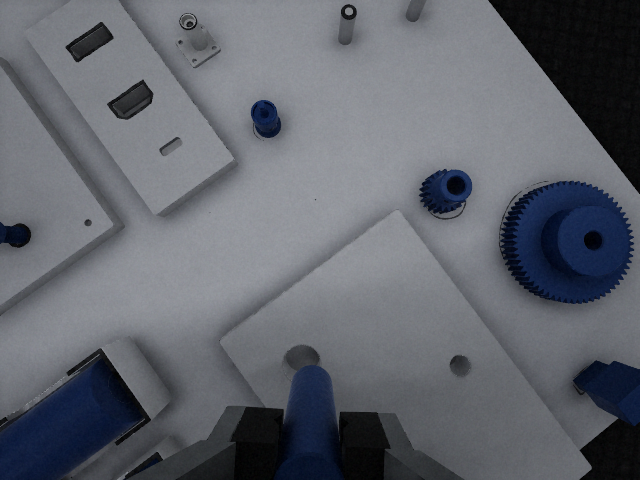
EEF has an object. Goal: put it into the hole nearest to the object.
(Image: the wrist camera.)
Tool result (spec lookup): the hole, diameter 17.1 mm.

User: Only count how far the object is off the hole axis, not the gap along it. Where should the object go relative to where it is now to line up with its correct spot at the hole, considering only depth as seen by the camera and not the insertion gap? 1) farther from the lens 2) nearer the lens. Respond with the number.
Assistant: 1
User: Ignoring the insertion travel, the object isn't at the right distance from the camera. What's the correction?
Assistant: Move it farther from the camera.
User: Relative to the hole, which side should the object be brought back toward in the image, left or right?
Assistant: Left
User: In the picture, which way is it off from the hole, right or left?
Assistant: right
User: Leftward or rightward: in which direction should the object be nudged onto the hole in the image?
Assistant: Leftward
